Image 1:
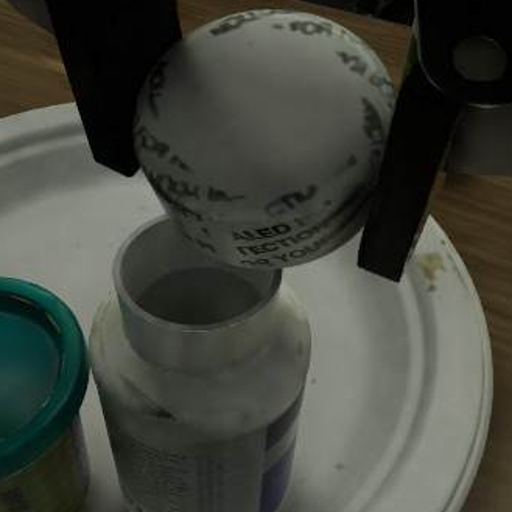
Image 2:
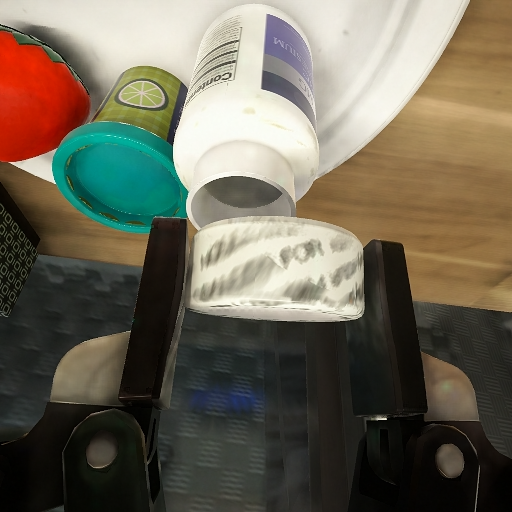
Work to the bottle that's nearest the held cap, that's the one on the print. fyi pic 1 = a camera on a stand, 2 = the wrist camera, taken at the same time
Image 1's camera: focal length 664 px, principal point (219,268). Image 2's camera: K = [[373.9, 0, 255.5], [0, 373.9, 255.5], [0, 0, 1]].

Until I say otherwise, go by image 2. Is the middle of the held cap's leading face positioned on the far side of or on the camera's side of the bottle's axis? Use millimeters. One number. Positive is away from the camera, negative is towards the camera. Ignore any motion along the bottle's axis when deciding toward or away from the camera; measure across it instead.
-10
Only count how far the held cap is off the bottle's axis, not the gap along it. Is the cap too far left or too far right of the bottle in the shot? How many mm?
Right, 10 mm
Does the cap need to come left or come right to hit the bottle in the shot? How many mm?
Left, 10 mm
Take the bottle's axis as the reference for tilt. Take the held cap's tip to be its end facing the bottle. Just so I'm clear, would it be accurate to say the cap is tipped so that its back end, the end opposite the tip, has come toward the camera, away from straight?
No
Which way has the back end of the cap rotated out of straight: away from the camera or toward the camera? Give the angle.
Away from the camera, 22°
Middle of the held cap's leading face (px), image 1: (270,169)
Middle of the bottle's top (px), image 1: (197,264)
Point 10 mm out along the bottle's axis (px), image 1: (196,224)
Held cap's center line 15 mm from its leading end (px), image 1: (263,116)
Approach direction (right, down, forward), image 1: [0.00, 0.69, 0.73]
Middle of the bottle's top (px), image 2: (240,214)
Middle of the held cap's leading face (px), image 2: (277,241)
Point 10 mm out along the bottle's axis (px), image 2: (238,242)
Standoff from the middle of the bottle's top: 17 mm
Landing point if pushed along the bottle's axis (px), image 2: (277,189)
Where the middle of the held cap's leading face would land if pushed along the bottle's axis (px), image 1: (265,241)
